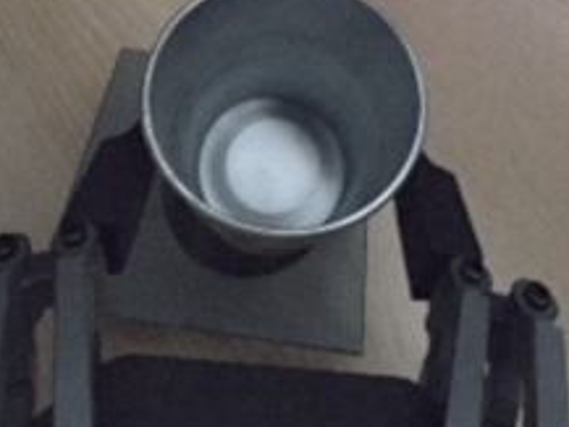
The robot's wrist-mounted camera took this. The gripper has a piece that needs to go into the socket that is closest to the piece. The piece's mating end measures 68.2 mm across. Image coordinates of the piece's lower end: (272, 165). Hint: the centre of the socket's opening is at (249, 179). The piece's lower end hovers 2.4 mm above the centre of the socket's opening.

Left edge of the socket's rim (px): (161, 178)
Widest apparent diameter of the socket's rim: 179 px
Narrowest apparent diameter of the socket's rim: 173 px
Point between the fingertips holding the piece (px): (280, 97)
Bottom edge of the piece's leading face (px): (271, 255)
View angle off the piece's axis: 15°
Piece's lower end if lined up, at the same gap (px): (249, 178)
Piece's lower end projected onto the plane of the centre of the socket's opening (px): (272, 167)
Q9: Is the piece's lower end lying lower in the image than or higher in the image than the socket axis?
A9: Higher
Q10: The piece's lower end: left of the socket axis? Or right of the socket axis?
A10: Right
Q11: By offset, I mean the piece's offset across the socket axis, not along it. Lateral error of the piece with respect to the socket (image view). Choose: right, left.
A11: Right
